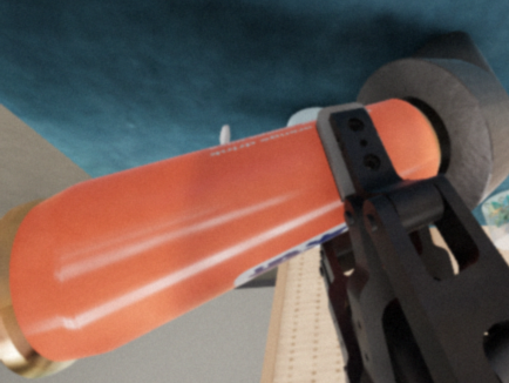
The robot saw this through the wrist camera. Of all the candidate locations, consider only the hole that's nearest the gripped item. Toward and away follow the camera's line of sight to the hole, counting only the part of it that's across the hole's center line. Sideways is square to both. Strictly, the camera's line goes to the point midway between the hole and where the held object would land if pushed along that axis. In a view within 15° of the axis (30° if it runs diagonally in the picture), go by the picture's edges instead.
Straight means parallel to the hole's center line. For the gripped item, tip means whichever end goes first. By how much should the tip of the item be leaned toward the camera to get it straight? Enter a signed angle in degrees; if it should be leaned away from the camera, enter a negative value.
-17°
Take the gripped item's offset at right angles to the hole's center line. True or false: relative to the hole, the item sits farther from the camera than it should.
False
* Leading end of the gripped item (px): (412, 141)
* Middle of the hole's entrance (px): (407, 143)
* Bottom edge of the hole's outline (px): (424, 189)
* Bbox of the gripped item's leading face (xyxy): [388, 102, 442, 180]
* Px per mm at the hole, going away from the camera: 1.2
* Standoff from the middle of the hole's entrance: 7.1 mm
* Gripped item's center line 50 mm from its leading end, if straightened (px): (347, 165)
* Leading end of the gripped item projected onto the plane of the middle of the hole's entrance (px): (418, 139)
